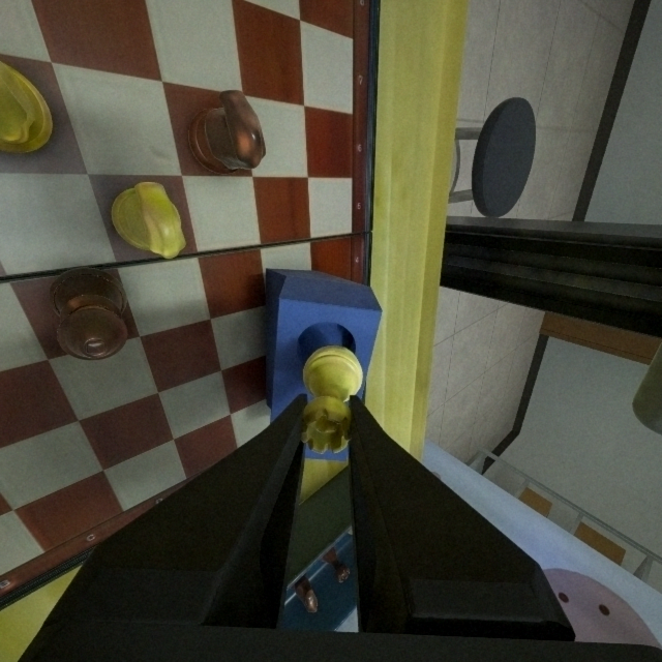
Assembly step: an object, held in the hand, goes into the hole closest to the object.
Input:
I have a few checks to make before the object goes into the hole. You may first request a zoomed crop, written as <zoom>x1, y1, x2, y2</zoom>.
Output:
<zoom>230, 290, 420, 480</zoom>
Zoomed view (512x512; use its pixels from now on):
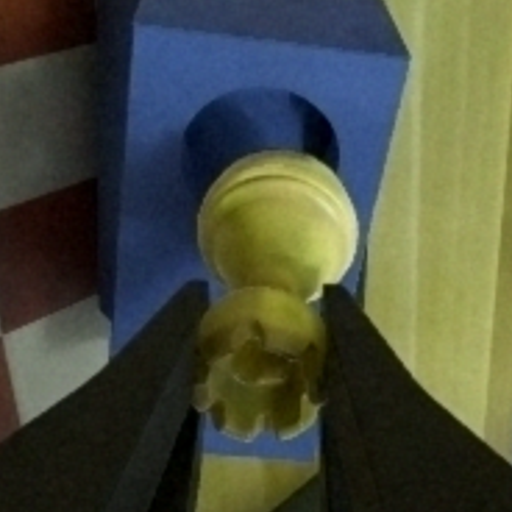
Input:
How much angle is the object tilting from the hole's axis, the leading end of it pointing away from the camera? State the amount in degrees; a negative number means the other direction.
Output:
4.5
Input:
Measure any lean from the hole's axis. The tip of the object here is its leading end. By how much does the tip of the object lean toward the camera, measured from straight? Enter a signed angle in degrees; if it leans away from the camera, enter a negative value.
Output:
-4.5°
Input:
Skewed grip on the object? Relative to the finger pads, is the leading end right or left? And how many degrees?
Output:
2.6° right
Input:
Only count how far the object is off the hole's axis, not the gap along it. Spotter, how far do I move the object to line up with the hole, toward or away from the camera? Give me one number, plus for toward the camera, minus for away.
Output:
+3.0 mm
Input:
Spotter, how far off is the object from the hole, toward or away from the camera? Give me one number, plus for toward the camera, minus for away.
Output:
-3.0 mm
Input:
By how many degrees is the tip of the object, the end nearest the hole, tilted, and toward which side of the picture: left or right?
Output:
5.7° to the right
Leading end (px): (279, 211)
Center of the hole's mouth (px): (259, 159)
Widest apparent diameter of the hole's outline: 160 px
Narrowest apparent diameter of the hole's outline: 138 px
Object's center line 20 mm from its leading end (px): (270, 281)
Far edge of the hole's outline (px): (263, 225)
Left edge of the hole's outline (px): (179, 163)
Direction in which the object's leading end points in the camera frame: [0.07, -0.38, 0.92]
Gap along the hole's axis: 12.2 mm
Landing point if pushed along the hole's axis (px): (277, 172)
